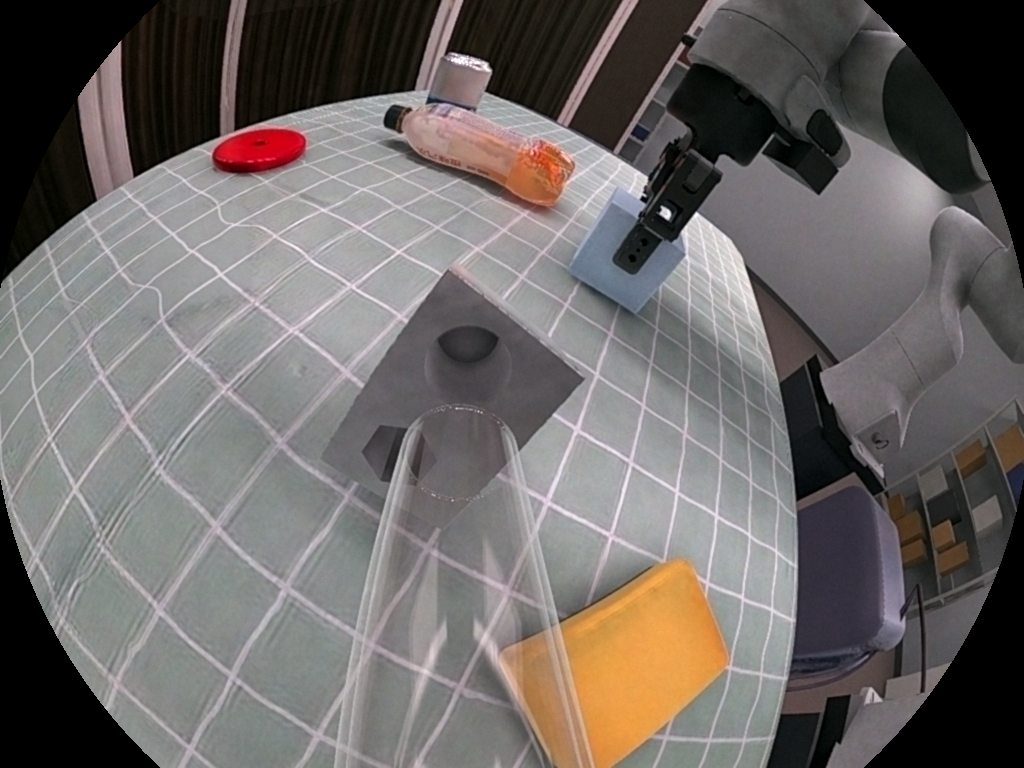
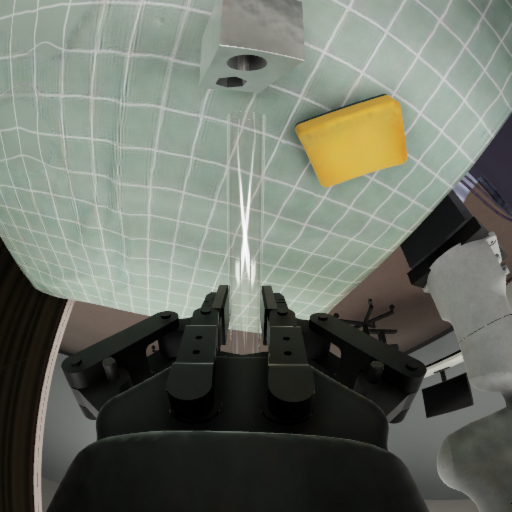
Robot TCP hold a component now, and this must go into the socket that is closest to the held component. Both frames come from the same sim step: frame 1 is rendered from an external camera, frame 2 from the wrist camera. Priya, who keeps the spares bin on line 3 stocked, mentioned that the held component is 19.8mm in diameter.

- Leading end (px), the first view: (459, 456)
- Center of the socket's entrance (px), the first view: (468, 368)
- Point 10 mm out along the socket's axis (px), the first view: (468, 384)
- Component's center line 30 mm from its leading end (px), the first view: (457, 609)
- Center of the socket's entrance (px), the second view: (246, 63)
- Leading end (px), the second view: (246, 115)
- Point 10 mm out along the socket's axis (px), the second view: (246, 79)
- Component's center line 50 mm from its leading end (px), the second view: (245, 207)
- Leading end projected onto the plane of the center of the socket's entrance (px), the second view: (247, 67)
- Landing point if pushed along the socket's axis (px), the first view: (461, 391)
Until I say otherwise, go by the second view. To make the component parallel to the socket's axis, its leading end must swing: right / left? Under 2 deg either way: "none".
none
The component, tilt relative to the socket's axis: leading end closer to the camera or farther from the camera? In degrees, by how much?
Closer, 0.8 deg
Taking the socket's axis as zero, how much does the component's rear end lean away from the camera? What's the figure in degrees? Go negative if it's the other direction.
+0.8
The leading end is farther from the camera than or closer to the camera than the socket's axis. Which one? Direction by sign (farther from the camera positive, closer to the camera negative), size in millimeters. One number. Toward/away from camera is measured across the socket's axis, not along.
+6.1
